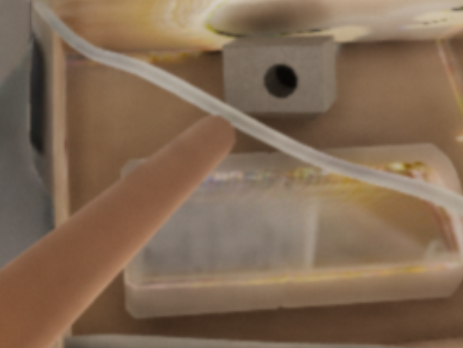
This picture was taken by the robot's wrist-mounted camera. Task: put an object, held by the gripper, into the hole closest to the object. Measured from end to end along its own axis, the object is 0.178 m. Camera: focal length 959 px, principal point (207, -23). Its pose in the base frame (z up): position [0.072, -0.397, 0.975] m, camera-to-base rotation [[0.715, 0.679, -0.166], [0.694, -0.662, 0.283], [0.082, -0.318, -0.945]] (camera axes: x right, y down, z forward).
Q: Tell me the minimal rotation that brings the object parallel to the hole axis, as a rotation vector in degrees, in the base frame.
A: [7, -2, -1]

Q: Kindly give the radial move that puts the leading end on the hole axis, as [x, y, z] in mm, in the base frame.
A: [-1.2, -4.5, -2.6]

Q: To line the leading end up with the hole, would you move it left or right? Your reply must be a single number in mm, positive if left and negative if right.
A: 4.4

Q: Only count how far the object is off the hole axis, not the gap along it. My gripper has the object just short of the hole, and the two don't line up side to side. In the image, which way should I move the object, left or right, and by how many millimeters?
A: Left, 4.4 mm

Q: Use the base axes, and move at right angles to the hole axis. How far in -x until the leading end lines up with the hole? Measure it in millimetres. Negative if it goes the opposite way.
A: 1.2

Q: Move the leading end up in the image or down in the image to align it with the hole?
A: down

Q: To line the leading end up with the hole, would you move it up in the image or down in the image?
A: down

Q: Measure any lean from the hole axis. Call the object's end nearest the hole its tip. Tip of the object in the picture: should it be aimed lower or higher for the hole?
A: higher

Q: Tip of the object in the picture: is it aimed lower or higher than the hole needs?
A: lower
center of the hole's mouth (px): (280, 81)
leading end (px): (214, 136)
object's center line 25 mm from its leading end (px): (191, 157)
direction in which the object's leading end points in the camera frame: [0.18, 0.00, 0.98]
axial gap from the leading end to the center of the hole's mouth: 90.1 mm
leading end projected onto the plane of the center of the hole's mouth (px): (294, 71)
